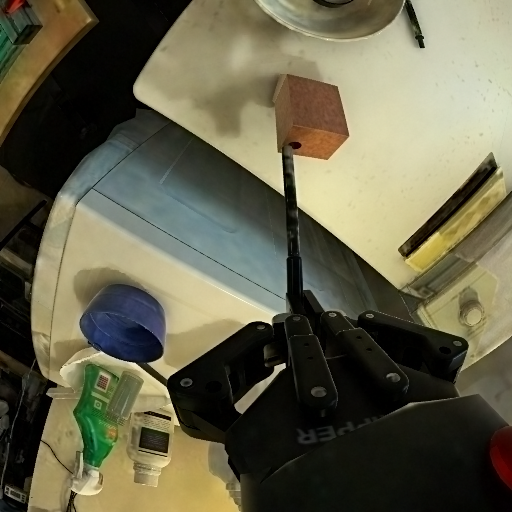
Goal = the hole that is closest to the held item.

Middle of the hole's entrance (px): [294, 145]
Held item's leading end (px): [286, 147]
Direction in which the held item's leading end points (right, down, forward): [-0.02, -0.99, 0.16]
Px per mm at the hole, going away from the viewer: 0.7
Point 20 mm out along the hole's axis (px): [296, 167]
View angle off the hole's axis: 56°
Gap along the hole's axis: 4 mm
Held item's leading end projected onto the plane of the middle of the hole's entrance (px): [286, 143]
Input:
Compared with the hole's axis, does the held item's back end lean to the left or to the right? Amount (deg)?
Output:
1° right
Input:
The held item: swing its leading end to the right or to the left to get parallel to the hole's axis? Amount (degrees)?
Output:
1° right
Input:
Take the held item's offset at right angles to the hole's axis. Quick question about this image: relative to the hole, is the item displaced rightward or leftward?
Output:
It's displaced leftward.
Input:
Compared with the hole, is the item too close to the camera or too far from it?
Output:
Too close
